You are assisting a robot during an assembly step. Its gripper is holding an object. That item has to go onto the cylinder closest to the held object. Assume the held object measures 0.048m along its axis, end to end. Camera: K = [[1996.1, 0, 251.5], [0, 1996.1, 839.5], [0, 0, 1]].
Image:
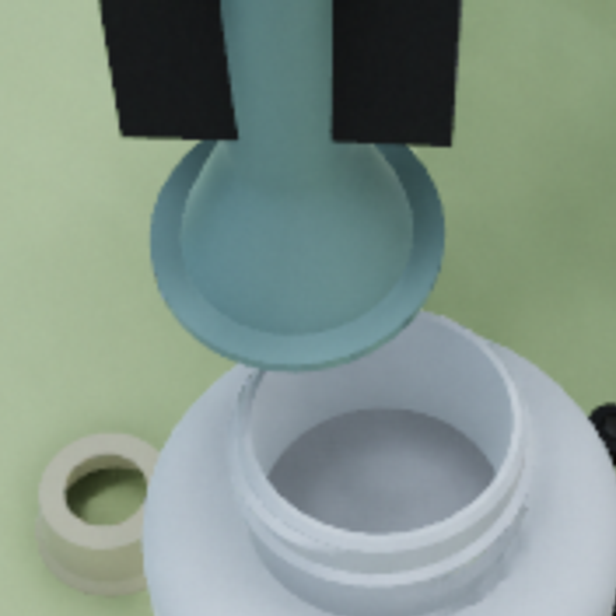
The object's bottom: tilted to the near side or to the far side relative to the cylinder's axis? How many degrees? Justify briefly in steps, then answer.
If it were straight, the object would be seen about 39° from end-on
It's seen about 33° from end-on
Its rear end leans 39 - 33 = 6° to the near side, so its bottom points to the far side
Answer: 6° to the far side

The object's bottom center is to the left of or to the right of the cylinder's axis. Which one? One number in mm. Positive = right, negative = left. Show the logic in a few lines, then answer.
Bottom at (297, 241), cylinder at (381, 419)
Gap along the axis ≈ 17.0 mm
Pushed straight on, it lands at (306, 377)
Its miss has a component of 72.4 px left
Scale that way ≈ 12.37 px/mm
Offset = 72.4 / 12.37 = 5.9 mm
Answer: -5.9

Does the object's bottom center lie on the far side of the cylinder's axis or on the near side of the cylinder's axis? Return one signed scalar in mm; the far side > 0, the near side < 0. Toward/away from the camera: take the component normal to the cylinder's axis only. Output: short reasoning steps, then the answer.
Bottom at (297, 241), cylinder at (381, 419)
Gap along the axis ≈ 17.0 mm
Pushed straight on, it lands at (306, 377)
Its miss has a component of 46.7 px to the far side
Scale that way ≈ 10.42 px/mm
Offset = 46.7 / 10.42 = 4.5 mm
Answer: 4.5

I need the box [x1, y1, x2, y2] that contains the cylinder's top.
[235, 298, 529, 548]

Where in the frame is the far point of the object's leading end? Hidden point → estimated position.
(292, 116)

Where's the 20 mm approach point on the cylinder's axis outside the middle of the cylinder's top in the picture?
(379, 260)
